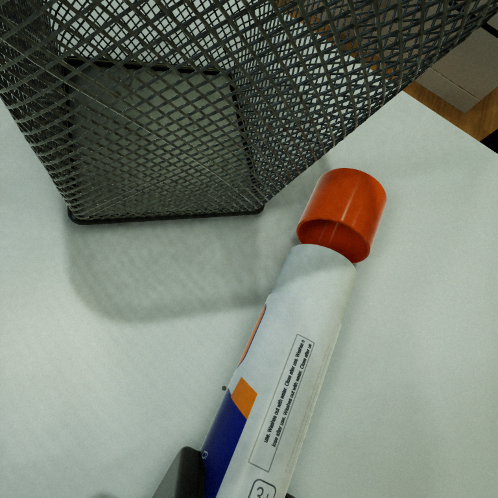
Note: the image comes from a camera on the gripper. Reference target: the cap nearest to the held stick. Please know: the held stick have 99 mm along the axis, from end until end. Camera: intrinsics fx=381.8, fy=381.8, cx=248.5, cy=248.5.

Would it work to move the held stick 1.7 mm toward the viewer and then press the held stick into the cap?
Yes. It's already straight, so go ahead.
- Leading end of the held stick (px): [321, 265]
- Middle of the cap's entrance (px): [331, 242]
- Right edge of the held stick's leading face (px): [355, 278]
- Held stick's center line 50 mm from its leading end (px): [268, 403]
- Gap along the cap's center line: 9.3 mm
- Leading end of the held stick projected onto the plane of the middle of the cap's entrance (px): [329, 244]
